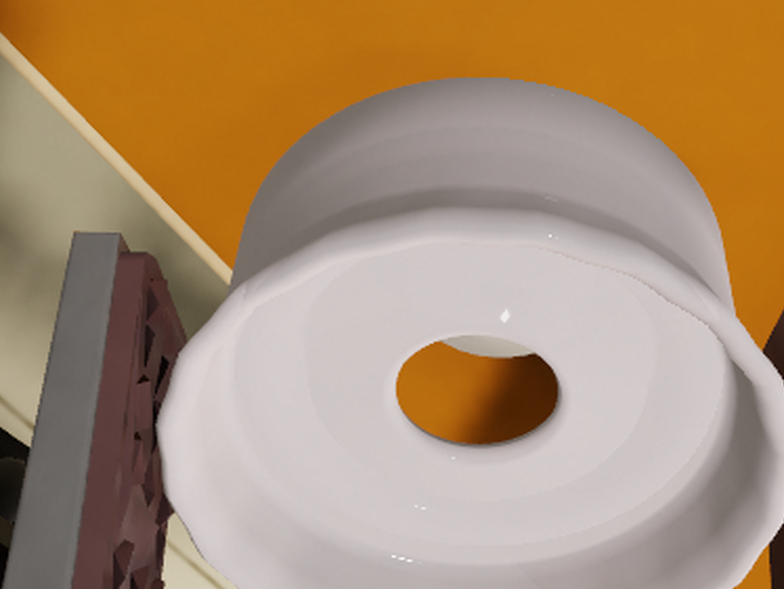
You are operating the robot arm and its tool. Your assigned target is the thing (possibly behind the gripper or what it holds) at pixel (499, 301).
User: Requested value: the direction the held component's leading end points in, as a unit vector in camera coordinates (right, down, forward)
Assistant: [0.05, -0.59, 0.80]
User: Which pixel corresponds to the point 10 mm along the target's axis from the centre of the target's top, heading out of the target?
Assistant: [497, 383]
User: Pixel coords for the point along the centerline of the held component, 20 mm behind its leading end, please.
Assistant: [474, 448]
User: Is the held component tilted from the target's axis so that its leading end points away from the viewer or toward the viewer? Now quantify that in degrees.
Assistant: Away, 3 degrees
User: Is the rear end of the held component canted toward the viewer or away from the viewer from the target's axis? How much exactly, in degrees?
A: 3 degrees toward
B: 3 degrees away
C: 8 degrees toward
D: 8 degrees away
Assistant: A
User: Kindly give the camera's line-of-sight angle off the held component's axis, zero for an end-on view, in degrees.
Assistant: 39 degrees
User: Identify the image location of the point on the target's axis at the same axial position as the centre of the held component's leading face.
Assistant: [499, 311]
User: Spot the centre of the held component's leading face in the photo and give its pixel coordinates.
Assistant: [480, 281]
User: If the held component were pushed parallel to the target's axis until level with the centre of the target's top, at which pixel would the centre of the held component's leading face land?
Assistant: [480, 271]
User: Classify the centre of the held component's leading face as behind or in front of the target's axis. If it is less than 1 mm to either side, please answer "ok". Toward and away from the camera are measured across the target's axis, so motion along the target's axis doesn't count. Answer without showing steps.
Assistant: In front
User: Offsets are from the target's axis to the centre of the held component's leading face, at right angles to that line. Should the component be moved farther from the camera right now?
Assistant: Yes
